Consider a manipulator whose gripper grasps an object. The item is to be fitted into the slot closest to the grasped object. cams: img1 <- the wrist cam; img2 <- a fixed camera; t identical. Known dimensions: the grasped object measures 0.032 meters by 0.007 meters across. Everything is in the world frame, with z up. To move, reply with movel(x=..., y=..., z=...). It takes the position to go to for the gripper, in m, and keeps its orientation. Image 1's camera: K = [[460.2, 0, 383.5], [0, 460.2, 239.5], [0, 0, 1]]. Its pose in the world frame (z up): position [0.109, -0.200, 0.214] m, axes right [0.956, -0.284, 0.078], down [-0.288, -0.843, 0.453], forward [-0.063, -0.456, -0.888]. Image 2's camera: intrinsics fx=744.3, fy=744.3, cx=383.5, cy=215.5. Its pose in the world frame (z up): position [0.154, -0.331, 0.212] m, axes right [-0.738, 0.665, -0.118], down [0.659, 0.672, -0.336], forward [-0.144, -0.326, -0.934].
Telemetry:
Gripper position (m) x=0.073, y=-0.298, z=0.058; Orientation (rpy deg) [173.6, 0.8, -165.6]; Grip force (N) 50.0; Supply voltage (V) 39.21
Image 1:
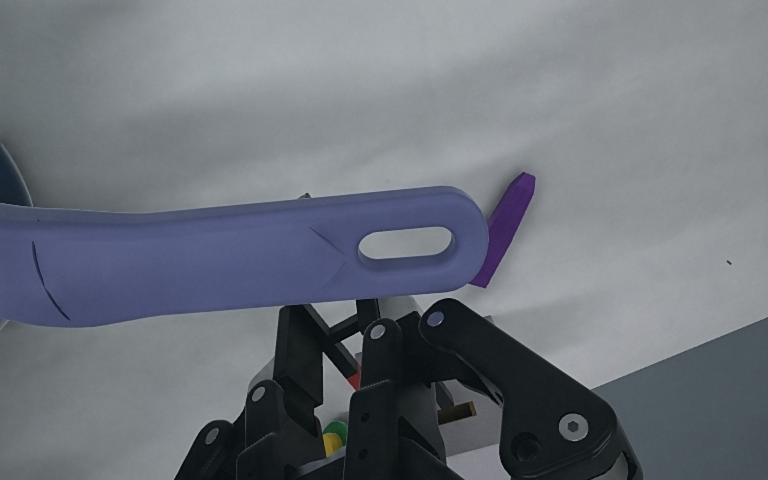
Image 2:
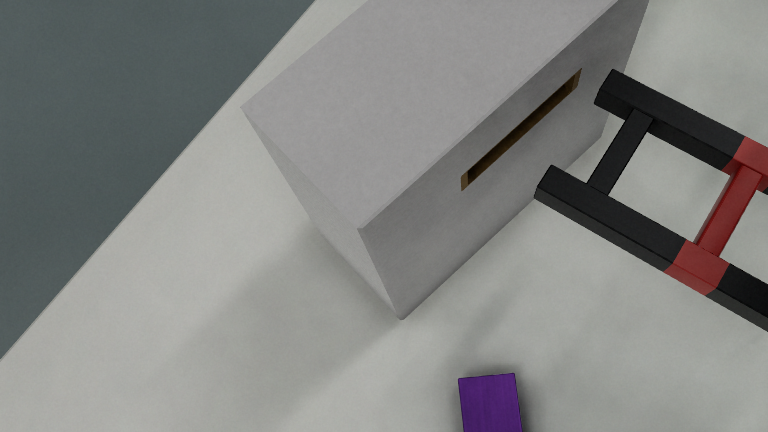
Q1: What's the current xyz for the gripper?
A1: x=0.073, y=-0.298, z=0.058
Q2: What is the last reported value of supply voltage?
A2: 39.21 V
